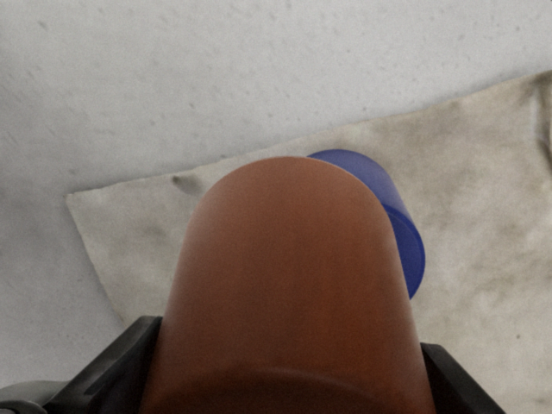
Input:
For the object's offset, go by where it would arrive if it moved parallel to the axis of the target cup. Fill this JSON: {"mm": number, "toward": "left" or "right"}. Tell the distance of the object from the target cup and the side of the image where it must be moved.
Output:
{"mm": 25.1, "toward": "right"}

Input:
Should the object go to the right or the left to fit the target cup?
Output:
It should go to the right.

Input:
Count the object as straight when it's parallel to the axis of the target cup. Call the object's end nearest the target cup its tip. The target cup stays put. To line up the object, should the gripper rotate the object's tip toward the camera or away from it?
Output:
Rotate the tip 6.0° away from the camera.

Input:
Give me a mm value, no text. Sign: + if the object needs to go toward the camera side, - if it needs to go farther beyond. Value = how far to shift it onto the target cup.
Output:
-12.8

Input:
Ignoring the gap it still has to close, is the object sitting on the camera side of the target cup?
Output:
Yes
